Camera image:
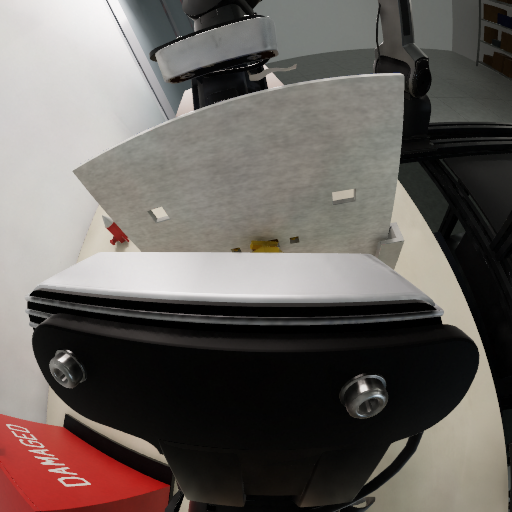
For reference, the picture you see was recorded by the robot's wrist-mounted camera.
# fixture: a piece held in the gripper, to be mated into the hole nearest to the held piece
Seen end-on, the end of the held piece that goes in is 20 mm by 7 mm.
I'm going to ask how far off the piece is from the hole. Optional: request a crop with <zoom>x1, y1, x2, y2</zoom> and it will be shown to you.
<zoom>220, 170, 320, 270</zoom>
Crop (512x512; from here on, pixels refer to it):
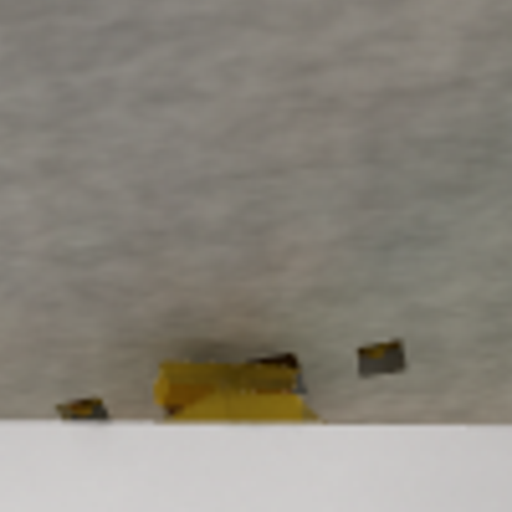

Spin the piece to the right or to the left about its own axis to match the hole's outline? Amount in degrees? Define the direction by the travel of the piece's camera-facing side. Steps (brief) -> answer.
Across its leading end, its midline runs from [155, 371] to [288, 378]
Matched to the hole, that would run from [157, 392] to [289, 356]
So it's rolled about 28° to the right
Answer: 28° left

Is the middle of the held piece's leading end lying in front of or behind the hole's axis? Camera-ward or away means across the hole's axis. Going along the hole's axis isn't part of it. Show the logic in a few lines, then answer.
Leading end at [222, 374], hole at [229, 387]
Gap along the axis ≈ 2.1 mm
Pushed straight in, it lands at [222, 363]
Its miss has a component of 24.1 px toward the viewer
Scale that way ≈ 4.32 px/mm
Offset = 24.1 / 4.32 = 5.6 mm
Answer: in front

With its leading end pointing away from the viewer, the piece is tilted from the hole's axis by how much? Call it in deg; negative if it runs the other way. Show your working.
If it were straight, the piece would be seen about 50° from end-on
It's seen about 50° from end-on
Its rear end leans 50 - 50 = 0°
Answer: 0

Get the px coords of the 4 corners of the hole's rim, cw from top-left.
[152, 382], [293, 355], [305, 392], [168, 417]

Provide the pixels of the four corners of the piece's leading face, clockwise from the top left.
[160, 355], [294, 362], [281, 393], [151, 387]

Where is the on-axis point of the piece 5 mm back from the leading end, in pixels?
[227, 401]

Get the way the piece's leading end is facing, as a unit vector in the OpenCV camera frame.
[-0.12, -0.79, 0.60]

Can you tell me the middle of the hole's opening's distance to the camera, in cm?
19.6 cm

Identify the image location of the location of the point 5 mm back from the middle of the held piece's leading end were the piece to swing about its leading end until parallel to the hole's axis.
[224, 401]
